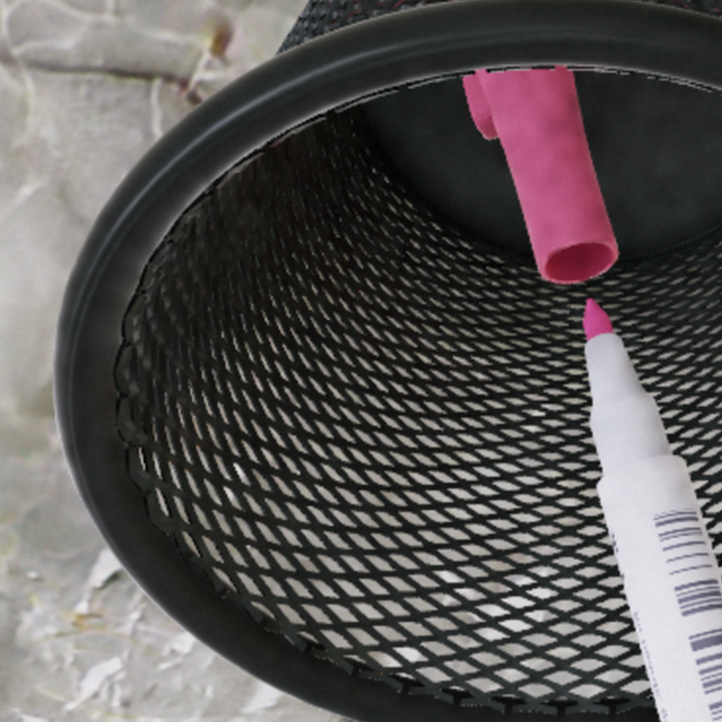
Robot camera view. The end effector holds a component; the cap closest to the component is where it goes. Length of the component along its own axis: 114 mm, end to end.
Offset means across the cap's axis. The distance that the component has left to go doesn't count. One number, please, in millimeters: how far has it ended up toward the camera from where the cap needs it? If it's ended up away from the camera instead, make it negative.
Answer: +1.6 mm

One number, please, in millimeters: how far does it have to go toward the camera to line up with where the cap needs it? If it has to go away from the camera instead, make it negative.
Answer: -1.6 mm

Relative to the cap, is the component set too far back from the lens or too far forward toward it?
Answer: Too far forward toward the lens, 1.6 mm.
